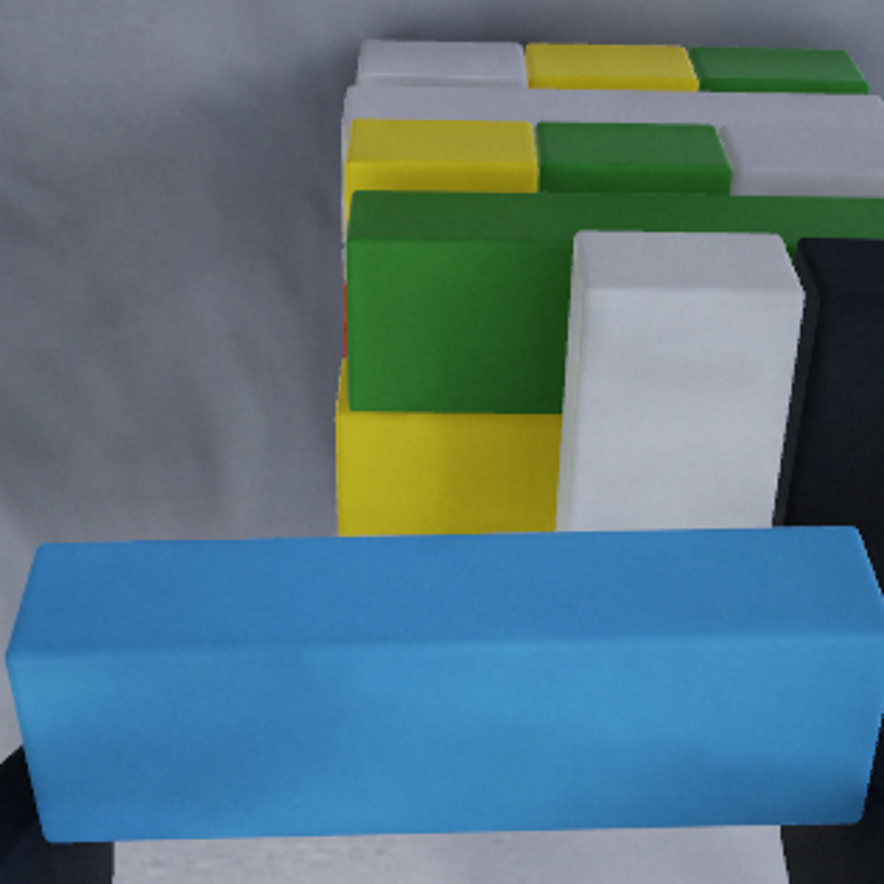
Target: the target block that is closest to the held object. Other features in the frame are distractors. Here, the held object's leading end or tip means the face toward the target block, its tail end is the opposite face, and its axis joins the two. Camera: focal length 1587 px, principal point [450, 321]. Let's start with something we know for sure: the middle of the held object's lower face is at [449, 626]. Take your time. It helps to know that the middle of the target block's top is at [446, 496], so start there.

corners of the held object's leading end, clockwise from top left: [35, 538], [858, 521], [826, 705], [71, 723]
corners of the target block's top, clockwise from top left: [330, 414], [563, 415], [555, 574], [336, 574]
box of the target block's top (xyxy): [330, 414, 563, 574]
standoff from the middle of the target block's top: 31.6 mm
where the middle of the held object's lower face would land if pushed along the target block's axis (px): [448, 374]

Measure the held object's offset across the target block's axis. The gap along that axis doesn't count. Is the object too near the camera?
Yes

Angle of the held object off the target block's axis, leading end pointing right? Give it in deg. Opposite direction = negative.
-1

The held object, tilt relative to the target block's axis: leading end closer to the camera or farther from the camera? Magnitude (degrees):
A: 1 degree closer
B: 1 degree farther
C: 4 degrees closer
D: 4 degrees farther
C

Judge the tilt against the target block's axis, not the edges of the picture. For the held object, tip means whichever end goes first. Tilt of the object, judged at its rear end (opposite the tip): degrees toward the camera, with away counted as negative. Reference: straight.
-4°
